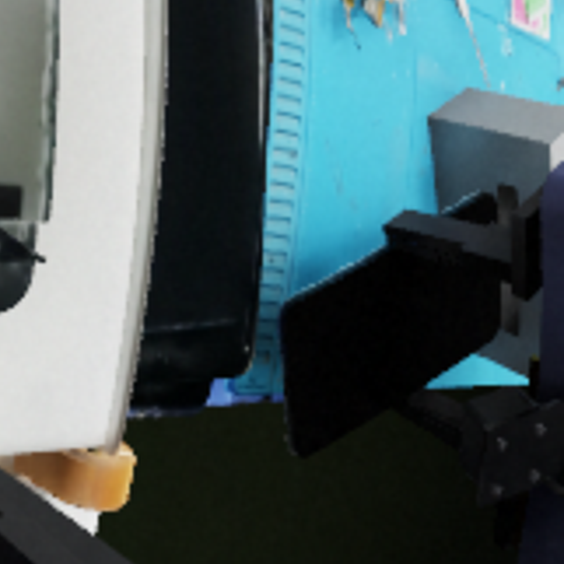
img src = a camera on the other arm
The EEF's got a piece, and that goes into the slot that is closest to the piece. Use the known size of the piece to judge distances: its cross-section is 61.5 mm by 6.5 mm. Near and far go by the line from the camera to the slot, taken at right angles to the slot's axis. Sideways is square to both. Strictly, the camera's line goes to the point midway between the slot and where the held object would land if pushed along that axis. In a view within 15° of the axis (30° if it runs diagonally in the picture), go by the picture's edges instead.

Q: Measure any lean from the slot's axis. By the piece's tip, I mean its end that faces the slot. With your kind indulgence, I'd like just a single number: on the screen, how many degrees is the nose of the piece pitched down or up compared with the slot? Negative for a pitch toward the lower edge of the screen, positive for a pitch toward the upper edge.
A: -6°
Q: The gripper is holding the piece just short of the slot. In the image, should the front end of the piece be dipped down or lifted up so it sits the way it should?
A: up
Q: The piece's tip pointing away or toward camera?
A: toward
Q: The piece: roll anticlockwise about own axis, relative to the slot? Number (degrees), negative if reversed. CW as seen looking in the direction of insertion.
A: 0
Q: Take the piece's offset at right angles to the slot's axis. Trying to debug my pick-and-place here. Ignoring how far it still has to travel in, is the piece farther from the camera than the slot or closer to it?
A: Closer
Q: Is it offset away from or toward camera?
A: Toward
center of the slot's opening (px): (510, 261)
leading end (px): (496, 261)
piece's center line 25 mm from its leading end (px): (461, 283)
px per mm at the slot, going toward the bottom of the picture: 2.4
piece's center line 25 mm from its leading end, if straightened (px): (468, 286)
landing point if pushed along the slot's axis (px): (522, 236)
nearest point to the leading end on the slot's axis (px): (483, 286)
